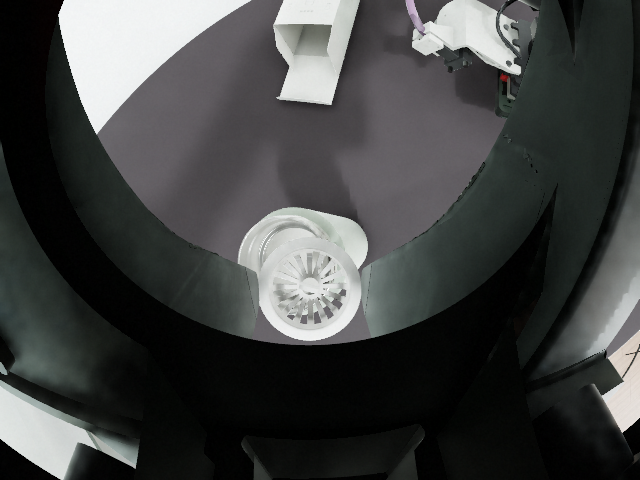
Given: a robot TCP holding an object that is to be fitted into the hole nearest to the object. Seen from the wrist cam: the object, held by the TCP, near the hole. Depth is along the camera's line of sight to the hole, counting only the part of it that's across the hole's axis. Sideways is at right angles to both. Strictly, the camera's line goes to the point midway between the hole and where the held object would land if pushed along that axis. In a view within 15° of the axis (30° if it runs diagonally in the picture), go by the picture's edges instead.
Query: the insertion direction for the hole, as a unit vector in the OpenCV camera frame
[0.24, -0.04, 0.97]
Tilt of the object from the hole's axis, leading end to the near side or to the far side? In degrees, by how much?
far side, 16°
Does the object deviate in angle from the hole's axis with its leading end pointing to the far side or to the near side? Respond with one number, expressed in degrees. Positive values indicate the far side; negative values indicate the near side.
16
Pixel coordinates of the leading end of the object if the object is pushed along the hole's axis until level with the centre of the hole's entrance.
(313, 283)
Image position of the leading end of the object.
(310, 286)
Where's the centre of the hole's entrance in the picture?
(281, 266)
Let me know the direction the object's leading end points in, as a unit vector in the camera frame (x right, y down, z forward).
[-0.01, 0.07, 1.00]
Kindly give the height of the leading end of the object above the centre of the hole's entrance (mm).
6.6 mm
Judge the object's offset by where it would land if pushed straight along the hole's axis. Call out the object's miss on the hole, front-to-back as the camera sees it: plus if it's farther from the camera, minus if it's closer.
-11.3 mm
